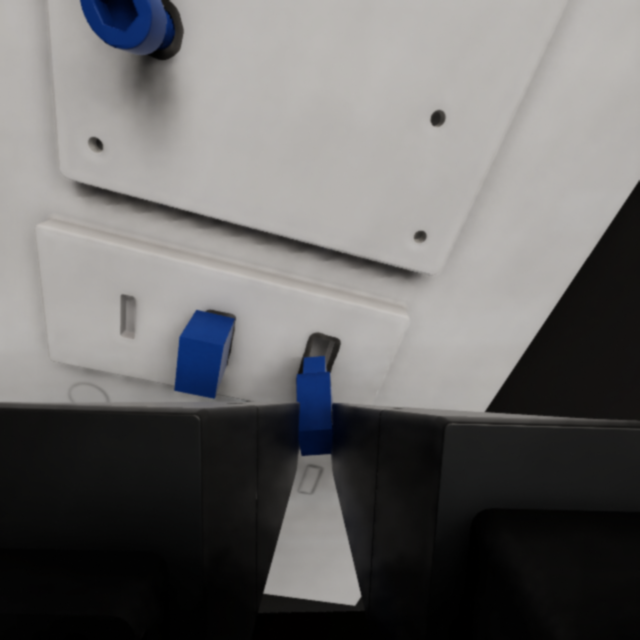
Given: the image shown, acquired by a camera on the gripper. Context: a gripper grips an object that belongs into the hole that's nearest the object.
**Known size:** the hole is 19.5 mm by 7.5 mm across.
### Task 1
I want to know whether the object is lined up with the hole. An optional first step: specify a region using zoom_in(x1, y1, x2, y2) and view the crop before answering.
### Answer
zoom_in(190, 280, 380, 470)
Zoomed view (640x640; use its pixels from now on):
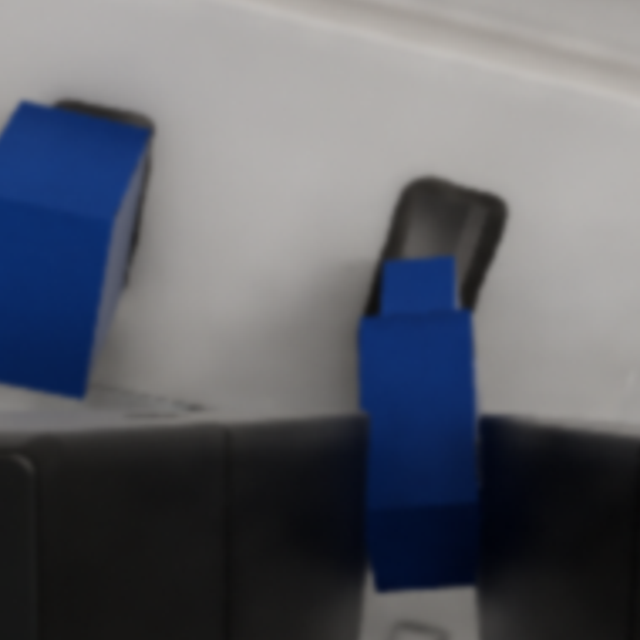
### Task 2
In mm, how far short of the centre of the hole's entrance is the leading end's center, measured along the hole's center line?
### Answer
9 mm
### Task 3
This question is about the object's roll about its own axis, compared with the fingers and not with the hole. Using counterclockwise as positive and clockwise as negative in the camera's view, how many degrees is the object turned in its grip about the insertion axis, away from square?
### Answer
+7.7°
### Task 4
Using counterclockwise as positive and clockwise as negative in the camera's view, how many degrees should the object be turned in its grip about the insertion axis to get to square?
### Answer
-7.7°
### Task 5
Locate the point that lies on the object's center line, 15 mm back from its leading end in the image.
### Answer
(427, 444)
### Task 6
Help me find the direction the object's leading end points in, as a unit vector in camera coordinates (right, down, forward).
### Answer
[0.00, -0.51, 0.86]
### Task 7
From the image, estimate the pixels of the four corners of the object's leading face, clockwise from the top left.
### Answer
(383, 261), (454, 255), (471, 401), (405, 406)
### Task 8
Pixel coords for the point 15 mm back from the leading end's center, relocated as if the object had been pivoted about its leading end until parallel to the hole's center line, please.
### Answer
(428, 442)
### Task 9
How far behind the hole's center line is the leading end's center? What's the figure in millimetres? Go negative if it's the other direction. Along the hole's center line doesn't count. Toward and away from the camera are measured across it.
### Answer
1
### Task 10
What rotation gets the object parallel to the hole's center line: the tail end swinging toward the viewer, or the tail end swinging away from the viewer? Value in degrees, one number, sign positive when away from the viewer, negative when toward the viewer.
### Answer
-1.1
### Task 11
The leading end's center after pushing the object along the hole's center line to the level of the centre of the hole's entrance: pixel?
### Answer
(429, 281)
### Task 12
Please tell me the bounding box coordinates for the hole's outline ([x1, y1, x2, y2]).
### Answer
[373, 192, 492, 354]
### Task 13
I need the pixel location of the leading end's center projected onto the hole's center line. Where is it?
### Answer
(430, 329)
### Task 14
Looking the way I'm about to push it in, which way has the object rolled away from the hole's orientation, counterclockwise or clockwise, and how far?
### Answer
Counterclockwise, 21.2°.
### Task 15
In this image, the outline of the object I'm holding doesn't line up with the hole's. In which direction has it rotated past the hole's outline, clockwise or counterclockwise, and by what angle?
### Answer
Counterclockwise, 21.2°.
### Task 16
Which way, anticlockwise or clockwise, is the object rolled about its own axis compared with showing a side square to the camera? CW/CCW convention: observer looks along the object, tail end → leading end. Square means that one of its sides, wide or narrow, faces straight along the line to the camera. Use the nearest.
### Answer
Anticlockwise
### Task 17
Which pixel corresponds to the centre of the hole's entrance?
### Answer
(431, 276)
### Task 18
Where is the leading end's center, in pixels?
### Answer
(428, 333)
